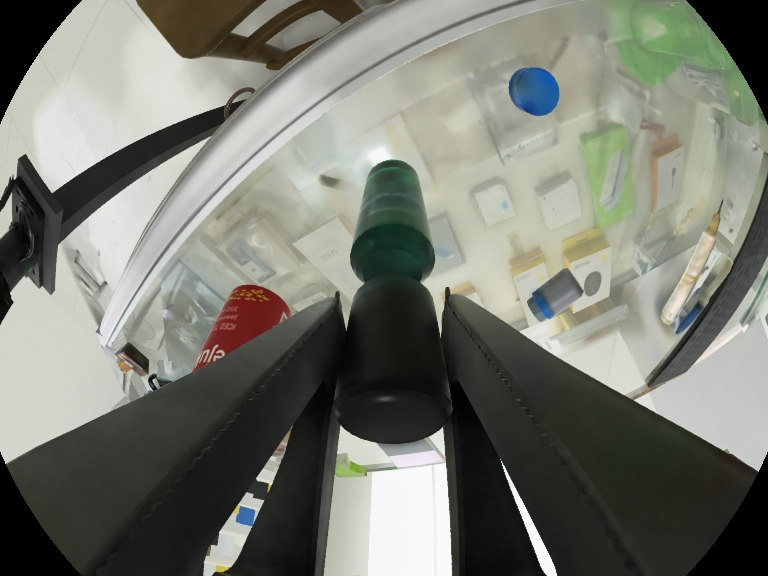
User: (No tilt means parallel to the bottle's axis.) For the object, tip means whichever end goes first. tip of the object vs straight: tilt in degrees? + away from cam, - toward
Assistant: +8.9°
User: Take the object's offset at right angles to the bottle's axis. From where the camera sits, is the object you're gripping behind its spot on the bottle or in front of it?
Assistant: In front
